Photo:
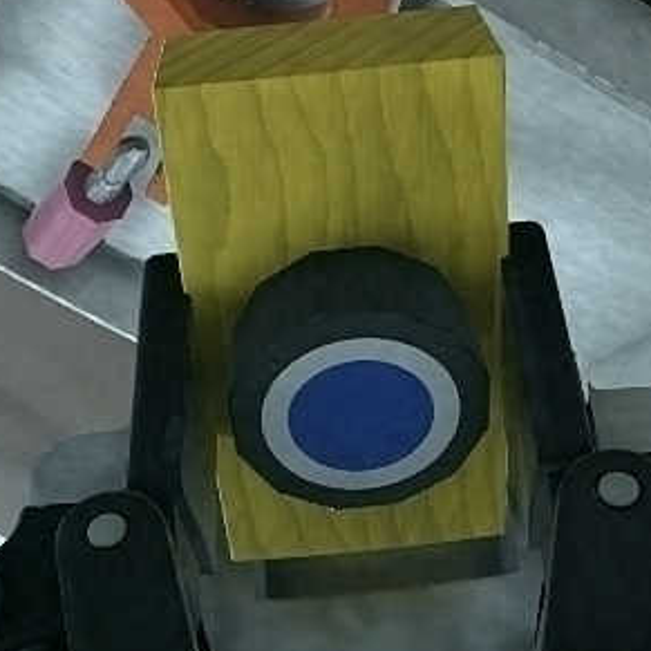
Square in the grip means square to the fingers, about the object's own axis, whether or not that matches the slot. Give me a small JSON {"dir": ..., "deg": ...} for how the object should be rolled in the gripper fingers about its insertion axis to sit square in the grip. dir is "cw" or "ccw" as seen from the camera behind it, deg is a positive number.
{"dir": "cw", "deg": 2.1}

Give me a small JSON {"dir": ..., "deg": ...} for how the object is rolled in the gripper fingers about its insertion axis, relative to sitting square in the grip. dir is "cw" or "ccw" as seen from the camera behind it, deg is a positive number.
{"dir": "ccw", "deg": 2.1}

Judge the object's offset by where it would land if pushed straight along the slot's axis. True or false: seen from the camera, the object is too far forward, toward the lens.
False

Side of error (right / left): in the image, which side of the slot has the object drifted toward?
Left

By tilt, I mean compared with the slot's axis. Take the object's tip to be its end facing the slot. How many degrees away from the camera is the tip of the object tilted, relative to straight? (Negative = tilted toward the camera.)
-25.1°
